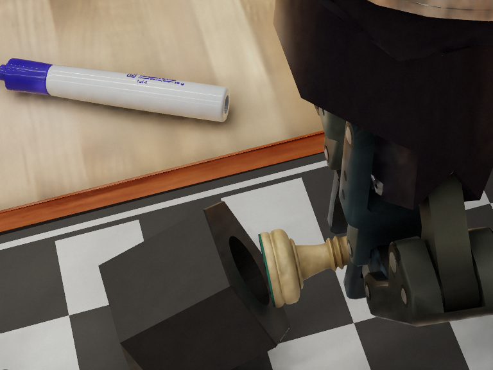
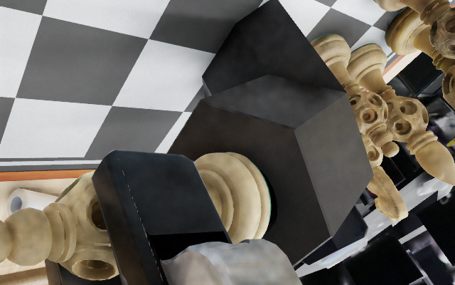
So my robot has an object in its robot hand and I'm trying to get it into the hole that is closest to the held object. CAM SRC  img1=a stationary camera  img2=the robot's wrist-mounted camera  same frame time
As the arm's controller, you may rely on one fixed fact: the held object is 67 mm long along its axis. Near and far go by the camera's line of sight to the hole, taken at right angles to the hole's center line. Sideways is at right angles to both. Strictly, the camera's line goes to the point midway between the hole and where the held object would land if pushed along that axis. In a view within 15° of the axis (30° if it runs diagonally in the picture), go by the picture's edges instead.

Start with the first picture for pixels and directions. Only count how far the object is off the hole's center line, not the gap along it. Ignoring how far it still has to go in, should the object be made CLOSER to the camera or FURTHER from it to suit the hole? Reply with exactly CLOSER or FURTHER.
FURTHER
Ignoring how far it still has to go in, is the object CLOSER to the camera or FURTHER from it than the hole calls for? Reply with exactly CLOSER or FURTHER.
CLOSER
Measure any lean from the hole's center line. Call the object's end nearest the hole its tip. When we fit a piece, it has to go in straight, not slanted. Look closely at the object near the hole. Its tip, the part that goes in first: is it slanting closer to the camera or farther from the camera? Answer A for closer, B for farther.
A
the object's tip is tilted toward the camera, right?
yes
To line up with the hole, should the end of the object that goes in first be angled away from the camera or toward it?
away
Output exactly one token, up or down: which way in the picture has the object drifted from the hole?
down
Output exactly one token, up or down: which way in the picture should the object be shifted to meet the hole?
up
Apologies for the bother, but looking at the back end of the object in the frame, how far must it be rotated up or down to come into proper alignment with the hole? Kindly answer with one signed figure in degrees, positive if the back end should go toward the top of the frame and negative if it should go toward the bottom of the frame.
+14°
